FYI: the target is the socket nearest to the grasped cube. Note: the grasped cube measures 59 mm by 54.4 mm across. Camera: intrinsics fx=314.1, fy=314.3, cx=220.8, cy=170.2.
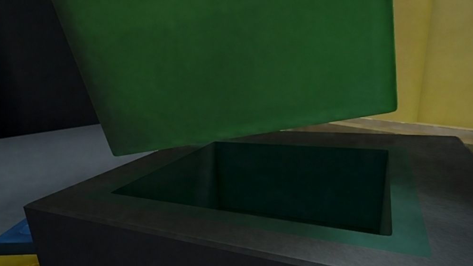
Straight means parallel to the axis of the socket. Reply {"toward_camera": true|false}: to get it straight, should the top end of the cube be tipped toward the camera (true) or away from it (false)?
{"toward_camera": false}

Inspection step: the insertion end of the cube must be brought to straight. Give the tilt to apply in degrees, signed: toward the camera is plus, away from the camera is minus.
5°

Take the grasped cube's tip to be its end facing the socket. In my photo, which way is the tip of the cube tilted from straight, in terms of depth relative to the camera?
Away from the camera

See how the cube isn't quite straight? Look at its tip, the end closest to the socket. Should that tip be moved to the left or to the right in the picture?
Left

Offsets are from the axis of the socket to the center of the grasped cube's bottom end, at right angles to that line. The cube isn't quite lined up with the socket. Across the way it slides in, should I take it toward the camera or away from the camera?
toward

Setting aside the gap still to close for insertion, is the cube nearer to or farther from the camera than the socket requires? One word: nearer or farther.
farther

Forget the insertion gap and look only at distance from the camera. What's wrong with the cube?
Too far from the camera.

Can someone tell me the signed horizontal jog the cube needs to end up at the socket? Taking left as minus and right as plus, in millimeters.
+2.2 mm

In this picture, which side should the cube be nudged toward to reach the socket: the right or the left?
It should be nudged toward the right.

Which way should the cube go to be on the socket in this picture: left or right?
right
